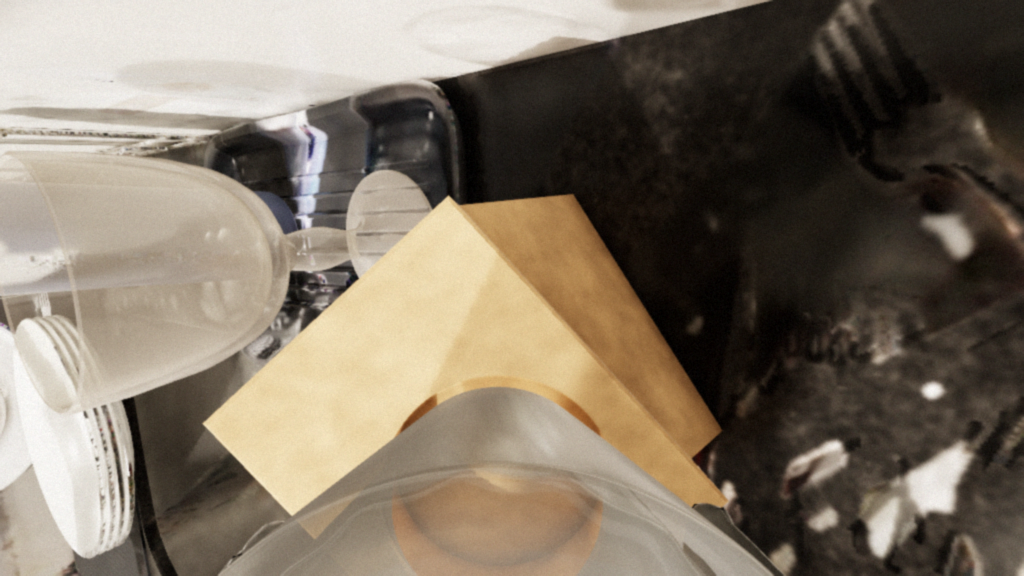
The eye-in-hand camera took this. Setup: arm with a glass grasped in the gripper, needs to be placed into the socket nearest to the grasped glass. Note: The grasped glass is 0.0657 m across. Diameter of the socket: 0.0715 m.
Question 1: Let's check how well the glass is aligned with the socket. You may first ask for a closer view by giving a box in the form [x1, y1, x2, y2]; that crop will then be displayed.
[290, 166, 700, 576]
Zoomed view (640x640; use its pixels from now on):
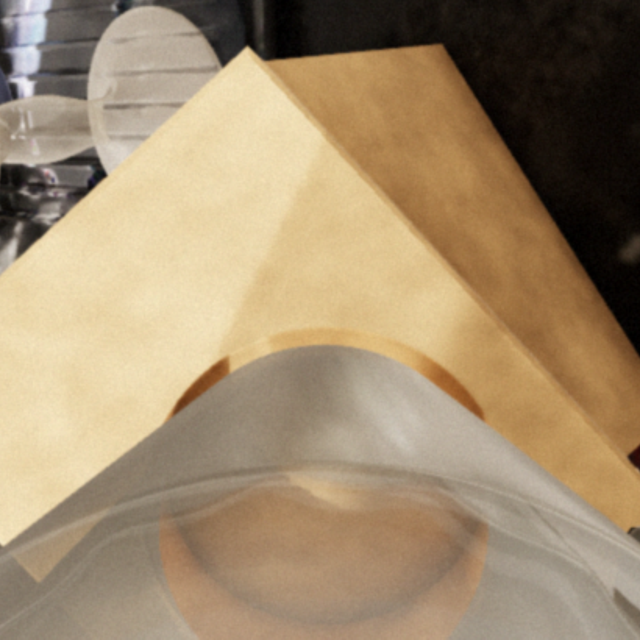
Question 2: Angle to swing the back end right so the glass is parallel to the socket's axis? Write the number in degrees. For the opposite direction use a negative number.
-0.4
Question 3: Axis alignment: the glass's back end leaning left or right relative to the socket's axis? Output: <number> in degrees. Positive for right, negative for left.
0.4
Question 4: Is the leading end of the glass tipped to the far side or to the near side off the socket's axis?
far side
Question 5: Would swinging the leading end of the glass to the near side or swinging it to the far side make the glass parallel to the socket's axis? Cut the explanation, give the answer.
near side
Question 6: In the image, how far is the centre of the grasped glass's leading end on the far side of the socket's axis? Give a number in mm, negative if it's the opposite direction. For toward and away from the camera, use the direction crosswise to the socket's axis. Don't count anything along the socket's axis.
0
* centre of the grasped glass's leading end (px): (324, 521)
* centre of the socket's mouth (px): (326, 509)
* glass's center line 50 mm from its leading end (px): (323, 597)
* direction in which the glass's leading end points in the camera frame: [-0.02, 0.13, 0.99]
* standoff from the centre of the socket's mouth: 6 mm
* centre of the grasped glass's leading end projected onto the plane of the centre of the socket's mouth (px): (324, 509)
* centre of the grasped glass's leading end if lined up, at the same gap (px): (326, 521)
